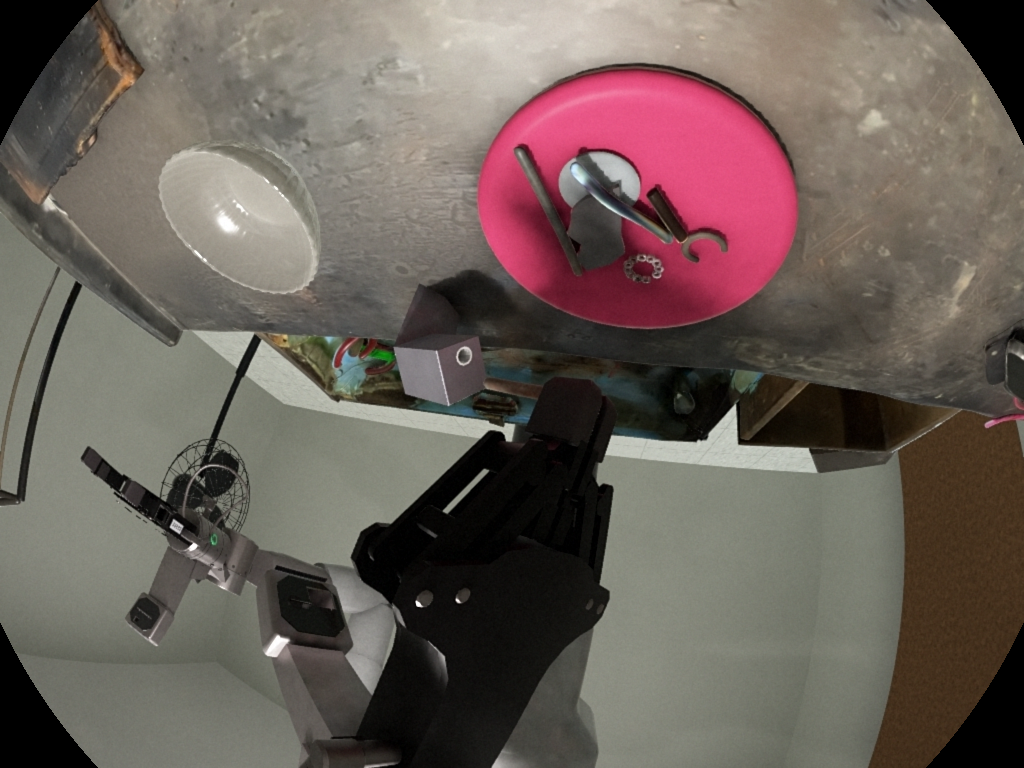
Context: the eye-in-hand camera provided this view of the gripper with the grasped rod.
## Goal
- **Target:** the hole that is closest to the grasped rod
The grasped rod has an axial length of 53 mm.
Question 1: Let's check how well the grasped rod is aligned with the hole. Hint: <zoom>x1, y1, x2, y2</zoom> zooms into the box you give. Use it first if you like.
<zoom>420, 310, 550, 440</zoom>
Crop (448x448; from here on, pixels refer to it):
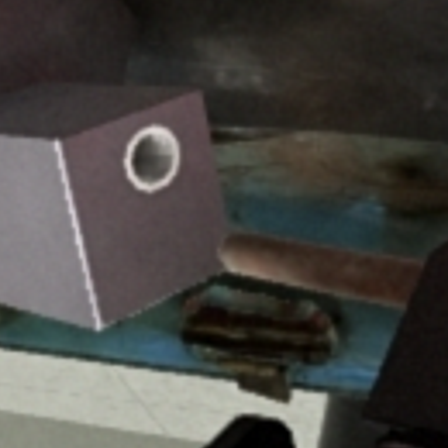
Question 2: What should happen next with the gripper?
Shift the grasped rod 9.5 mm toward the top of the picture and 0.7 mm away from the viewer. Then guide it straight in.
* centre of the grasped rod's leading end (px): [226, 248]
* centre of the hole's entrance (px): [152, 158]
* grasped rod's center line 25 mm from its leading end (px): [386, 277]
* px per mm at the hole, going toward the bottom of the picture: 8.0
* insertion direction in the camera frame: [-0.70, -0.12, 0.70]
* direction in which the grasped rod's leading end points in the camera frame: [-0.70, -0.12, 0.70]
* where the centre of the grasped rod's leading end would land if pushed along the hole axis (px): [137, 233]
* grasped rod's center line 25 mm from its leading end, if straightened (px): [387, 276]
